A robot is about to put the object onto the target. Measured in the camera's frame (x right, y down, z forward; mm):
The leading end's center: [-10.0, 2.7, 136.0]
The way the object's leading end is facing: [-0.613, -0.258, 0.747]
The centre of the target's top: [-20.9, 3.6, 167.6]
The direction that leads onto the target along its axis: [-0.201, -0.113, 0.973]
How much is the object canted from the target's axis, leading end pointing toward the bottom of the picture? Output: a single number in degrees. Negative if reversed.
-10

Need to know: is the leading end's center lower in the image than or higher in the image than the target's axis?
higher

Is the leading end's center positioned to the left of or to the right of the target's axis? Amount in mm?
right, 4.3 mm

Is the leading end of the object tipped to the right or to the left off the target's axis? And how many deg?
left, 26 deg
